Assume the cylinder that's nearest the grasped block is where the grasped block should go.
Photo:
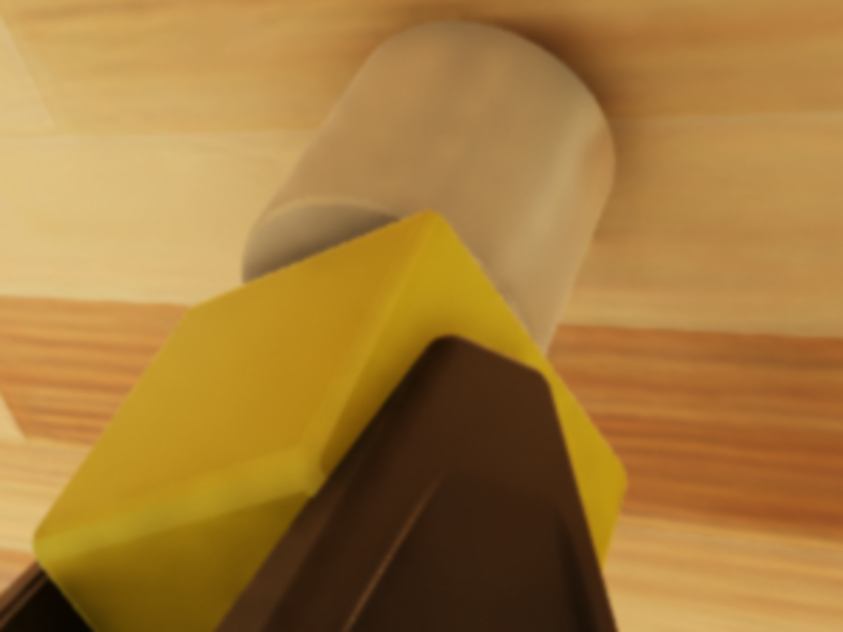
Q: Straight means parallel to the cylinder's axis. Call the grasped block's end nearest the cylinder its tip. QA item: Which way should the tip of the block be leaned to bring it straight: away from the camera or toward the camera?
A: The tip should be leaned 6° toward the camera.
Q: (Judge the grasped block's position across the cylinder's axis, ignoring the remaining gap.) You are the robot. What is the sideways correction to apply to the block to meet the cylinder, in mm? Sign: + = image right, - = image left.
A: -4.0 mm
